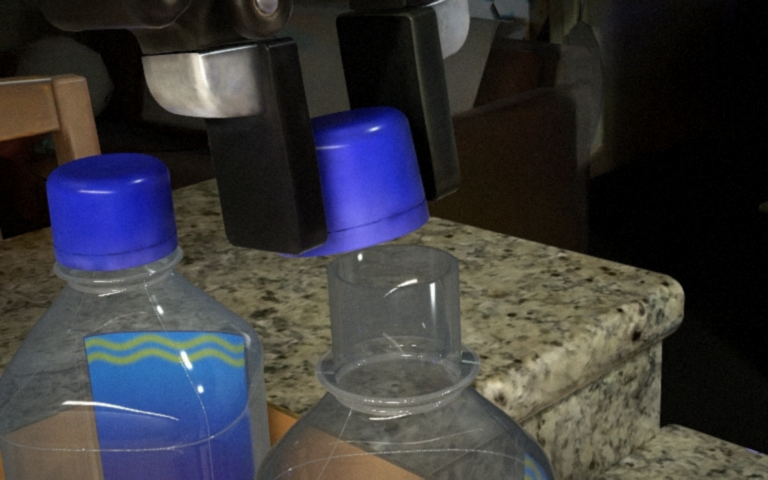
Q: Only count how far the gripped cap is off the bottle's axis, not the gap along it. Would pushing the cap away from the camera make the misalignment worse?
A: Yes
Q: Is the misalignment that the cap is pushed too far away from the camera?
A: Yes
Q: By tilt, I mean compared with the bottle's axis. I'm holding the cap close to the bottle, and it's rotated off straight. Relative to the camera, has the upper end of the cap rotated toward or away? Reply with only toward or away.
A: away
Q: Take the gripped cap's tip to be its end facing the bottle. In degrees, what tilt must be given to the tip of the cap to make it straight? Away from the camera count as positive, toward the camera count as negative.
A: +7°
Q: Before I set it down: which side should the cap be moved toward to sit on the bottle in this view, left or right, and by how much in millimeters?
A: Right, 7 millimeters
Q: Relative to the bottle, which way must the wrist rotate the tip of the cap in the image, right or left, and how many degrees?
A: Left, 9 degrees
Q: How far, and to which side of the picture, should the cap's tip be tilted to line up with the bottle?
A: 9° to the left
